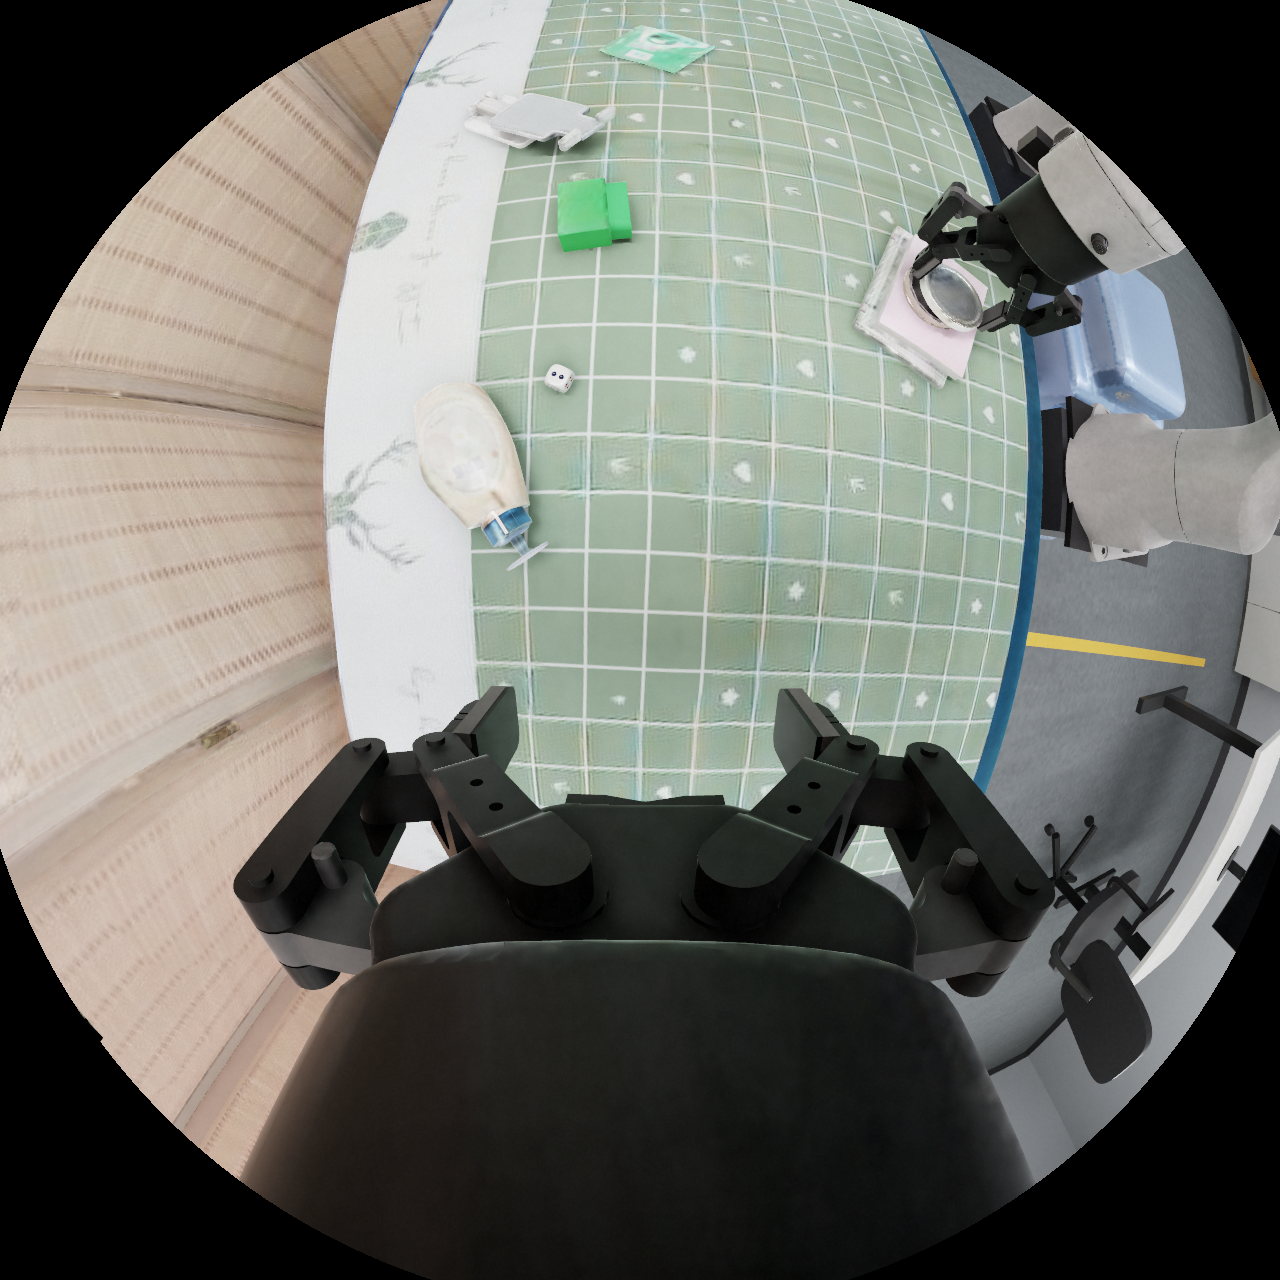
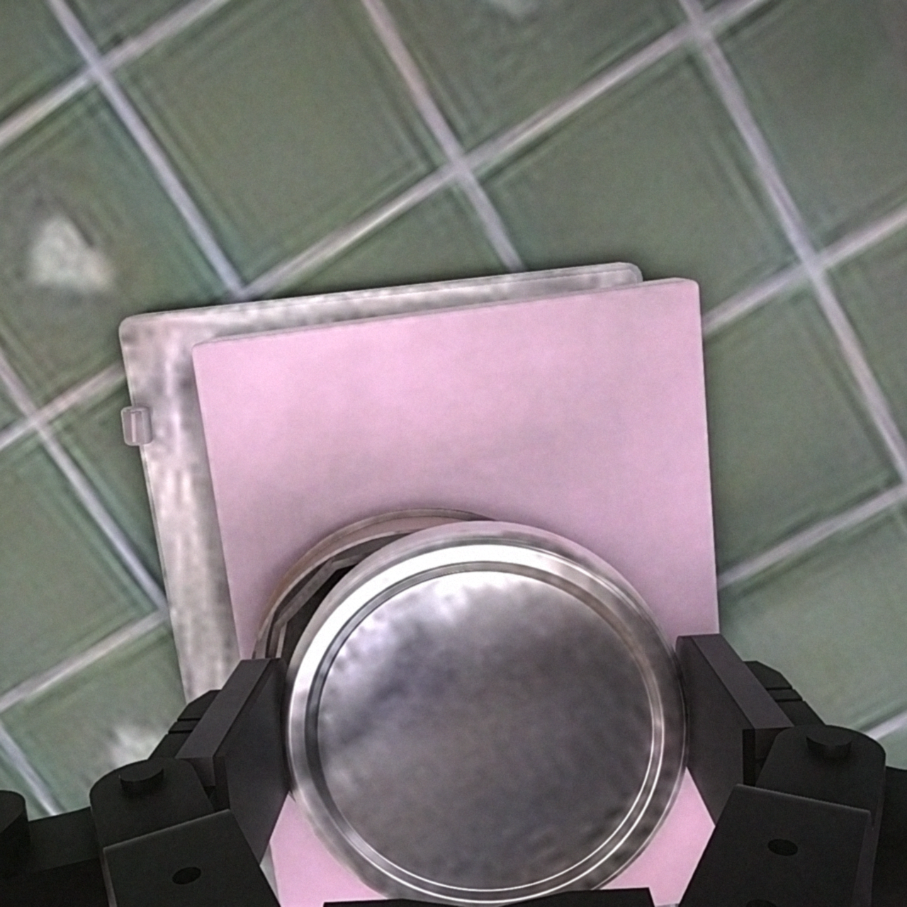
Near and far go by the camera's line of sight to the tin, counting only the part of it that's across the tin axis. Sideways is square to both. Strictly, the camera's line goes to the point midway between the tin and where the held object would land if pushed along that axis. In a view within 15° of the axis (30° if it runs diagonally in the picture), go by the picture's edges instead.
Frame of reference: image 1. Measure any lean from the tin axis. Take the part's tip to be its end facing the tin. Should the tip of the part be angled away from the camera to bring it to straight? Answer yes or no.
yes

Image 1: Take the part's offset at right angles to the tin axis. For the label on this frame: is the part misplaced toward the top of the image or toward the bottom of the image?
Bottom

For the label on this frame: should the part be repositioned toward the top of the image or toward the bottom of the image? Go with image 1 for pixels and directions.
Top

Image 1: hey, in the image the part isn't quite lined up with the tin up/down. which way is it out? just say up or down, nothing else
down

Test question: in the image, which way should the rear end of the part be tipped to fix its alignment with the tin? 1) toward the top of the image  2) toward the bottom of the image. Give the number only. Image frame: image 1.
2

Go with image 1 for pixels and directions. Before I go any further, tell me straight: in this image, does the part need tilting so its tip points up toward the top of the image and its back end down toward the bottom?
Yes

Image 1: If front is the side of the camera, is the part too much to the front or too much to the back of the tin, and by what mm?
Too much to the back, 4 mm.
